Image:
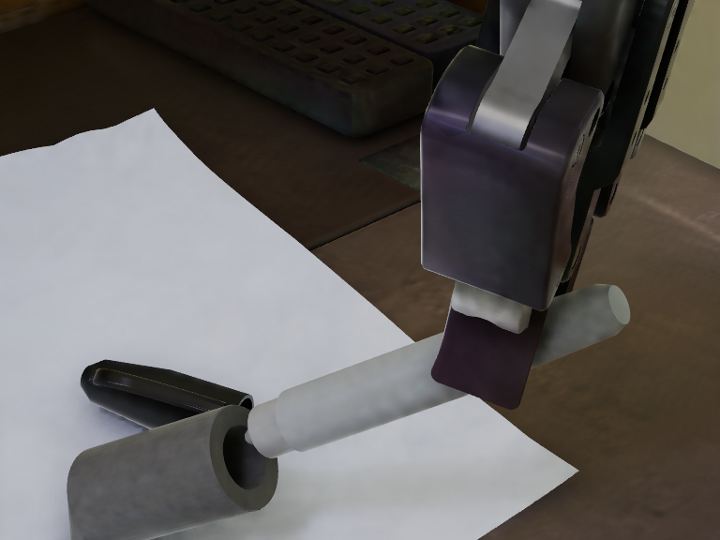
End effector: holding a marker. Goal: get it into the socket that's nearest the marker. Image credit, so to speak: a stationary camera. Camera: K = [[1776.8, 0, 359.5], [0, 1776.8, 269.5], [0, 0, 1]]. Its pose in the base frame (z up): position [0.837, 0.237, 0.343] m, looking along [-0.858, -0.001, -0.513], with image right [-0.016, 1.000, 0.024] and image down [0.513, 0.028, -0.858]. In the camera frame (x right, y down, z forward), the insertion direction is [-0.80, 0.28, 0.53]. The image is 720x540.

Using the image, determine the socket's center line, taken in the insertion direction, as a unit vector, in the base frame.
[-0.30, -0.79, -0.53]
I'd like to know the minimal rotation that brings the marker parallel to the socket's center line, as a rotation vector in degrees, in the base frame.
[-2, 1, 0]
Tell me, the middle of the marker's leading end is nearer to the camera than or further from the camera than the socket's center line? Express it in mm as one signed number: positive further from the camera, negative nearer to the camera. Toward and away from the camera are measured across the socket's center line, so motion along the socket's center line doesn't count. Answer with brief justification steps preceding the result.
Leading end at [246, 438], socket at [244, 457]
Gap along the axis ≈ 1.5 mm
Pushed straight in, it lands at [242, 439]
Its miss has a component of 2.3 px further from the camera
Scale that way ≈ 2.43 px/mm
Offset = 2.3 / 2.43 = 0.9 mm
Final answer: 0.9
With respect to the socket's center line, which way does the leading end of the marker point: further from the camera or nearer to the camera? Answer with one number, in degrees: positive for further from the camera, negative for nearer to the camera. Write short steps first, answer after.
If it were straight, the marker would be seen about 53° from end-on
It's seen about 52° from end-on
Its rear end leans 53 - 52 = 1° nearer to the camera, so its leading end points further from the camera
Final answer: 1
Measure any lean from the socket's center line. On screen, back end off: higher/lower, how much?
Higher, 2°
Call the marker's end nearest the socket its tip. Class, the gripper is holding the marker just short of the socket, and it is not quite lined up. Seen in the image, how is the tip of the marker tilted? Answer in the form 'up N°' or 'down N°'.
down 2°
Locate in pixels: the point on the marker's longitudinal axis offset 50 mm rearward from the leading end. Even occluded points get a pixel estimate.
[406, 382]
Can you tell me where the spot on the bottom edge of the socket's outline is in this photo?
[253, 489]
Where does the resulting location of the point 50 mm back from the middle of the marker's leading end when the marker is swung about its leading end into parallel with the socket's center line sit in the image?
[410, 389]
